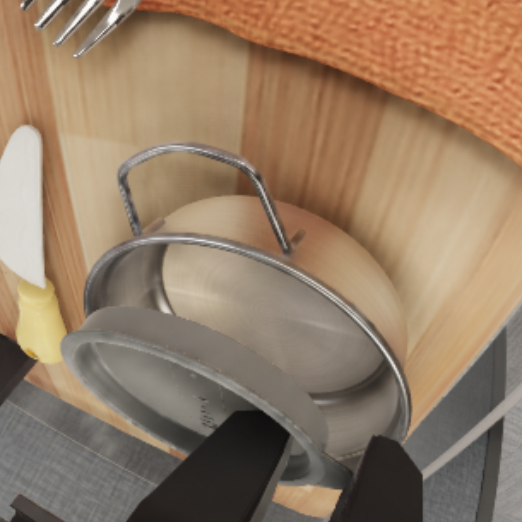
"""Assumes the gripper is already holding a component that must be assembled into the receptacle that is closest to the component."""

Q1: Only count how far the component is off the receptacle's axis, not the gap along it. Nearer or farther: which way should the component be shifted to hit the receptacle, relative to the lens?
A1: Farther

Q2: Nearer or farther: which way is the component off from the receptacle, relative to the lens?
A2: Nearer

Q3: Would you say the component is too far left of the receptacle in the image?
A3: Yes

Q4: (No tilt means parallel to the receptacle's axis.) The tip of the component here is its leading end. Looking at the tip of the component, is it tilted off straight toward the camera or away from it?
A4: Toward

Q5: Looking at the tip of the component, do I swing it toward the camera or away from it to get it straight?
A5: Away

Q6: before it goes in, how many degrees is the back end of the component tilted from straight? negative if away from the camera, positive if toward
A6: -7°

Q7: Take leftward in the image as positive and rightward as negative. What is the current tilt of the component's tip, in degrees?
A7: 2°
